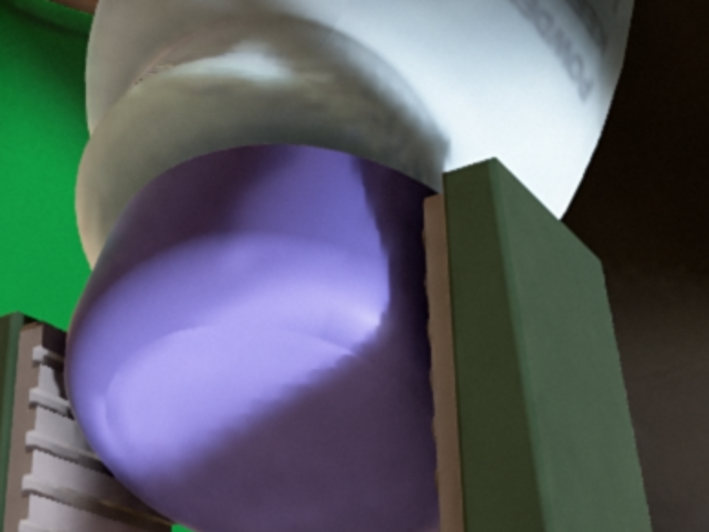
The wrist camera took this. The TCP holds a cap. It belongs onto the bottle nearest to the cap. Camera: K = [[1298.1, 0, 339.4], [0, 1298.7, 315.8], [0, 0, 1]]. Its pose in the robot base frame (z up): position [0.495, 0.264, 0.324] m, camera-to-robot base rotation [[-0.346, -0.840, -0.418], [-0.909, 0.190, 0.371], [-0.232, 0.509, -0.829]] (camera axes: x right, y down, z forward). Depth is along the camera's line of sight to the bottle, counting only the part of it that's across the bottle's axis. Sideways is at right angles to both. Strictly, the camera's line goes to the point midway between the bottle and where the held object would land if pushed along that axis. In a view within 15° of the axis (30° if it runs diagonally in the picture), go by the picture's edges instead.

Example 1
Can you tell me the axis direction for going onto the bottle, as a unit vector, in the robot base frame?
[0.00, 0.00, -1.00]

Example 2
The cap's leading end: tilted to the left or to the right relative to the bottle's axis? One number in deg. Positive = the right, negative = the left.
-9

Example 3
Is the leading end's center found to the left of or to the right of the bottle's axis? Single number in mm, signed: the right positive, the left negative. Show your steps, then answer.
Leading end at (311, 313), bottle at (245, 237)
Gap along the axis ≈ 7.3 mm
Pushed straight on, it lands at (328, 277)
Its miss has a component of 92.2 px to the right
Scale that way ≈ 9.68 px/mm
Offset = 92.2 / 9.68 = 9.5 mm
=> 9.5

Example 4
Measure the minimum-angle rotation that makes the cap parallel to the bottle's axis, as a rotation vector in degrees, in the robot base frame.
[2, 14, 0]

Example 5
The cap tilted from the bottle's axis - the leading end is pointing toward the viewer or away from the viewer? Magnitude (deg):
11° toward

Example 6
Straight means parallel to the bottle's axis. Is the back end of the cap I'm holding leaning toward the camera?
No.

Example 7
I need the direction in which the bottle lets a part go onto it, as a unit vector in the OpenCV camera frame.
[0.23, -0.51, 0.83]

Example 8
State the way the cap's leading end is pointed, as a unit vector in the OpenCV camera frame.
[0.18, -0.70, 0.69]

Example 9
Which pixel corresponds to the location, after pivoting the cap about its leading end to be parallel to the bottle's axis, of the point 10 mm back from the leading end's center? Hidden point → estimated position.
(284, 368)

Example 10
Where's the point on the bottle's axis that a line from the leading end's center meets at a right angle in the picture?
(224, 271)

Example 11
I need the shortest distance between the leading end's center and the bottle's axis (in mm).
9.6
